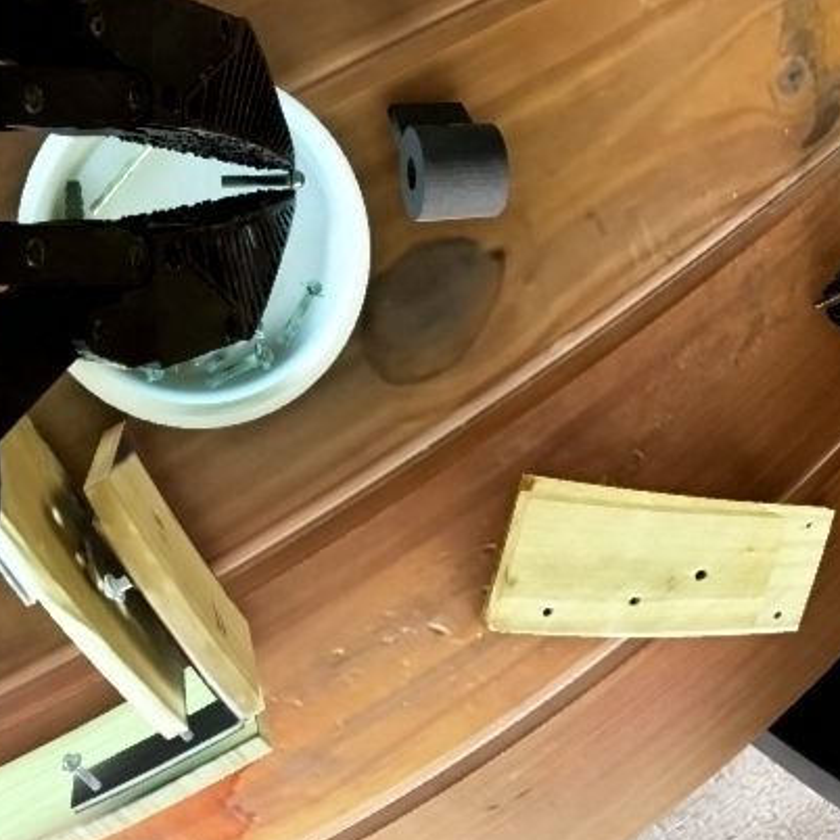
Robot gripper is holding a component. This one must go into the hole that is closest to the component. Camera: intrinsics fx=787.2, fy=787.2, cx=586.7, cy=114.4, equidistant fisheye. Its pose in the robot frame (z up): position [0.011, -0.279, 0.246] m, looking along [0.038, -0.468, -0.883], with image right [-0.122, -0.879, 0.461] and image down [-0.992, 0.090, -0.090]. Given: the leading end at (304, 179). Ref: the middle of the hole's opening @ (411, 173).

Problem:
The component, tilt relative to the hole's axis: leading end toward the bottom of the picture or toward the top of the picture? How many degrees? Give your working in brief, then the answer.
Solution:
Leading end at (304, 179)
20 mm back along its center line: (231, 181)
If it were straight, that would be at (230, 182)
The difference has a component of 0.7 px toward the top of the picture
At about 3.85 px/mm, that's 0.7 / 3.85 = 0.2 mm
Its tail end leans asin(0.2 / 20) = 1° that way, so its leading end points toward the bottom of the picture
=> Down, 1°

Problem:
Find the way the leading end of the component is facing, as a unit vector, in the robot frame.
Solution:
[-0.08, -0.97, 0.22]

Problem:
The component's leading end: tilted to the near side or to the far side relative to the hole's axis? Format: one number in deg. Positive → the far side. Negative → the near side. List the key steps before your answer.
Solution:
If it were straight, the component would be seen about 83° from end-on
It's seen about 96° from end-on
Its tail end leans 96 - 83 = 13° to the far side, so its leading end points to the near side
=> -13

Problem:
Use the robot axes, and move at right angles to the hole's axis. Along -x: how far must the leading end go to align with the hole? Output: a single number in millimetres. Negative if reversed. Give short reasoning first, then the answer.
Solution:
Move toward the bottom of the picture ≈ -0.1 mm, along [-1.00, 0.07, -0.01]
Move to the far side ≈ 8.5 mm, along [0.01, 0.00, -1.00]
x: -0.1 × -1.0 + 8.5 × 0.01 = 0.2 mm
=> -0.2

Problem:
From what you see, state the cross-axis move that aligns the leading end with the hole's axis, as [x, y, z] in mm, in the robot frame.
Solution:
[0.1, 0.0, -8.5]

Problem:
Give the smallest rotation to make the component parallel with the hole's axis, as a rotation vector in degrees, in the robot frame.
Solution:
[13, -1, 1]

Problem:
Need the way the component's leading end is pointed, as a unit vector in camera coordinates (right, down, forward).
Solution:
[0.97, -0.03, 0.26]

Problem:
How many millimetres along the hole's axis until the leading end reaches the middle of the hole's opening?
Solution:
31.7 mm

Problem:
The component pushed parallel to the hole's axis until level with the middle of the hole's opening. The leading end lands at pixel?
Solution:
(419, 173)

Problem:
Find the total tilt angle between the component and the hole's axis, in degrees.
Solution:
13°
